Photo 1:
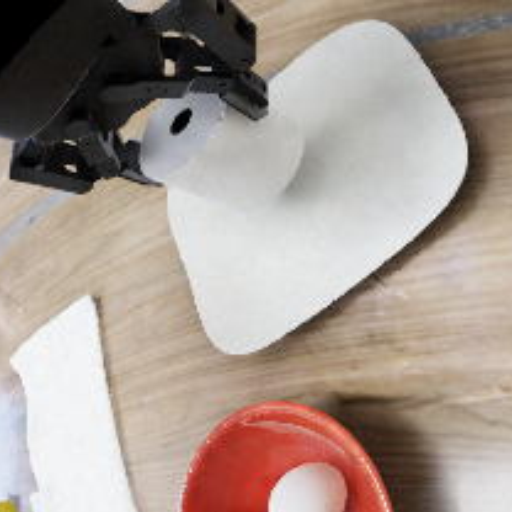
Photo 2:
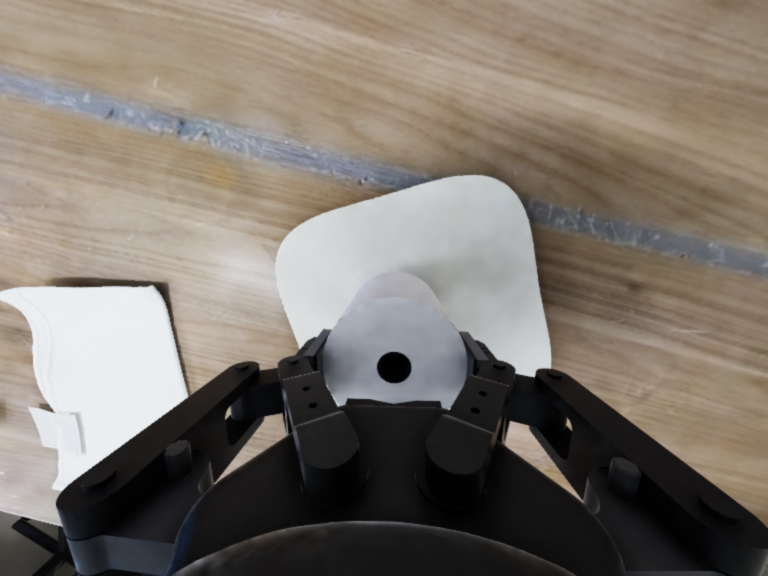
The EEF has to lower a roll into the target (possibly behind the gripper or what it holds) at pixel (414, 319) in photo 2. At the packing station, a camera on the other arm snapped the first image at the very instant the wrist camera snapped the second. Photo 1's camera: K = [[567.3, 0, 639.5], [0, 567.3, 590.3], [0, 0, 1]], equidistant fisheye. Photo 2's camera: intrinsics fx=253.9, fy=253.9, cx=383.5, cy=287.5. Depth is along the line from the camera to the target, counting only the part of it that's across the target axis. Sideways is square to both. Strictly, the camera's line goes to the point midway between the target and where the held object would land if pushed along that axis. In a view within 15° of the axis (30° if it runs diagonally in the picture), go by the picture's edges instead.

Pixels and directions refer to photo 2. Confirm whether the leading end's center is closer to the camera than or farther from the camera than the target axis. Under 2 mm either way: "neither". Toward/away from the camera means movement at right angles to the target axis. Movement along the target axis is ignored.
Closer
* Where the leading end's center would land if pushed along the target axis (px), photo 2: (394, 309)
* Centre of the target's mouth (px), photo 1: (296, 173)
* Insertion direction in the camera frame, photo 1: [0.01, -0.26, 0.97]

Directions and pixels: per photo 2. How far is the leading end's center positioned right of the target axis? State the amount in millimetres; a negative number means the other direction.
-15.4

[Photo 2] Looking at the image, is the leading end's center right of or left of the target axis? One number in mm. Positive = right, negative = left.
-15.4
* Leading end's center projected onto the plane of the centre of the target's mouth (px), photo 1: (275, 174)
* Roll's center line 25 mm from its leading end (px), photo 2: (394, 326)
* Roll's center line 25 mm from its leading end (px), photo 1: (238, 152)

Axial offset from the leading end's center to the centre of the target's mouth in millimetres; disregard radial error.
Hard to tell from this far: roughly 3 to 26 mm. A closer look would help.
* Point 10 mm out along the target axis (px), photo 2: (415, 323)
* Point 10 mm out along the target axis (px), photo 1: (288, 168)
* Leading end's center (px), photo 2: (395, 315)
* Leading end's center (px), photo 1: (260, 164)

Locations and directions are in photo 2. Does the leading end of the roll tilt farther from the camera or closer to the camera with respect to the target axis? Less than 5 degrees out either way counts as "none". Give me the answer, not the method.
none

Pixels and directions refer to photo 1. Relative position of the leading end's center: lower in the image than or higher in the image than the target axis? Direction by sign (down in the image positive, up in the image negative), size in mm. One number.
+8.1

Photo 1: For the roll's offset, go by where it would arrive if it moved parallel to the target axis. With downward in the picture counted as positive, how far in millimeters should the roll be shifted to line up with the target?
-8.1 mm

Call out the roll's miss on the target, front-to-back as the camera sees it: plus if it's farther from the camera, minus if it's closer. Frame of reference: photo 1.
+17.6 mm
